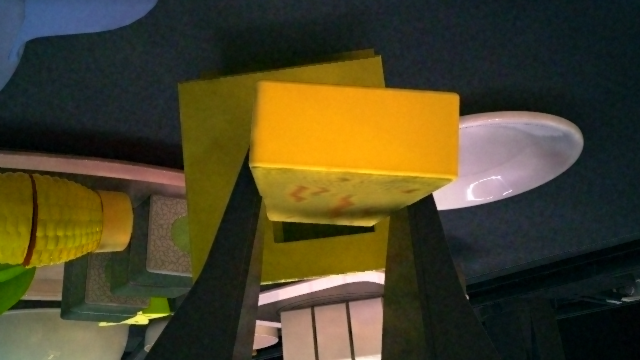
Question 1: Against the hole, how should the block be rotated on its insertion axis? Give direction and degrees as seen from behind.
Anticlockwise 9.7°
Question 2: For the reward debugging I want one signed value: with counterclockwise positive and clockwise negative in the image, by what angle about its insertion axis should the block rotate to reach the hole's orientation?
9.7°
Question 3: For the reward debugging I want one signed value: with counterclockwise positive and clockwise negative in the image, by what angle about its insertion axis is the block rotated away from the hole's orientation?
-9.7°
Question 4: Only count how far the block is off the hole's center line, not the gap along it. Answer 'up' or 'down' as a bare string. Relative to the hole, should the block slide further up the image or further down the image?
down
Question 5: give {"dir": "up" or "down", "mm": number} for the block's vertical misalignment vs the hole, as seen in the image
{"dir": "up", "mm": 1.7}
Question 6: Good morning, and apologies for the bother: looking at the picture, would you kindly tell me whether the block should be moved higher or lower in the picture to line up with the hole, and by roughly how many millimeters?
Lower, by 1.7 mm
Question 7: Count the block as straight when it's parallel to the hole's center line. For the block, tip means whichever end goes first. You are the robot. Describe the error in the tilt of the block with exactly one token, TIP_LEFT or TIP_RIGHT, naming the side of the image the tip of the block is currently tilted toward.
TIP_LEFT
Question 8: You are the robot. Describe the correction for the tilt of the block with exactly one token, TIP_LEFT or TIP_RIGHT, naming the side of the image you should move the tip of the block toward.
TIP_RIGHT
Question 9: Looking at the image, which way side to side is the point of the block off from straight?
Left
